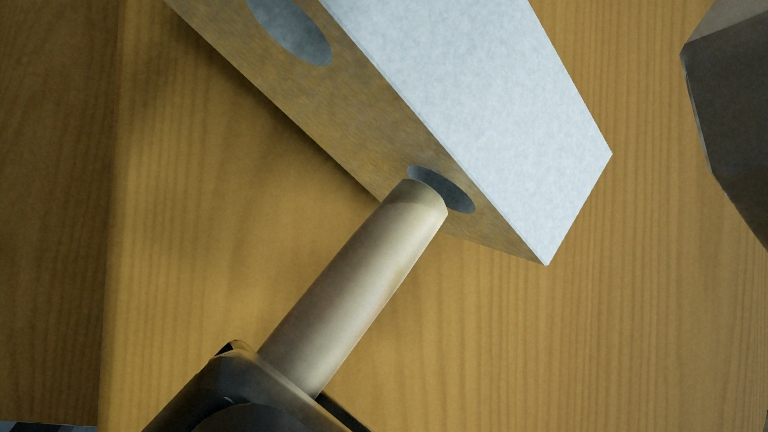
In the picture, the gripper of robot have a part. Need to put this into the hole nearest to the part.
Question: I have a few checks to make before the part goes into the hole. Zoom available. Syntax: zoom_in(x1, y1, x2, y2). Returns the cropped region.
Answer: zoom_in(190, 52, 570, 432)
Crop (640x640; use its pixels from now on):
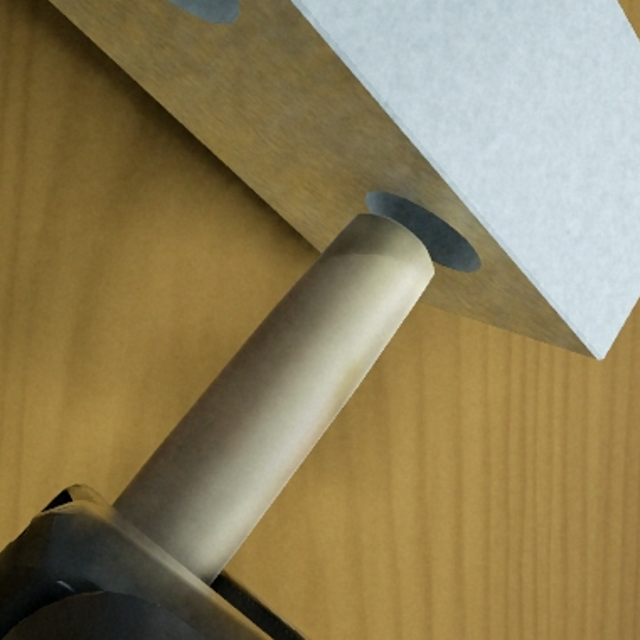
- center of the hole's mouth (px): (421, 233)
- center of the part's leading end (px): (402, 235)
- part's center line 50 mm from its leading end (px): (169, 533)
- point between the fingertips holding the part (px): (124, 564)
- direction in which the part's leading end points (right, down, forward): [0.61, -0.76, 0.21]
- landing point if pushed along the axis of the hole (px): (409, 224)
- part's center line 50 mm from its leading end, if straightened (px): (193, 550)
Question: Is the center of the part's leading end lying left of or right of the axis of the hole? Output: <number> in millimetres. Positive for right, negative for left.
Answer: -2.1
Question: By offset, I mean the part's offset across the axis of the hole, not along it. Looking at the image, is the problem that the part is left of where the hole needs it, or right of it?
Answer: It's left of it.
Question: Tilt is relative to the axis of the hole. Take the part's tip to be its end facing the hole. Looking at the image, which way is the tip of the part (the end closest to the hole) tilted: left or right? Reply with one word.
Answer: right
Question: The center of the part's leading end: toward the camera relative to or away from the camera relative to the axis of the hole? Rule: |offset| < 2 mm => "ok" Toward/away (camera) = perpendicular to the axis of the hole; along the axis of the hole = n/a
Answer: ok
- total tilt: 4.4 deg
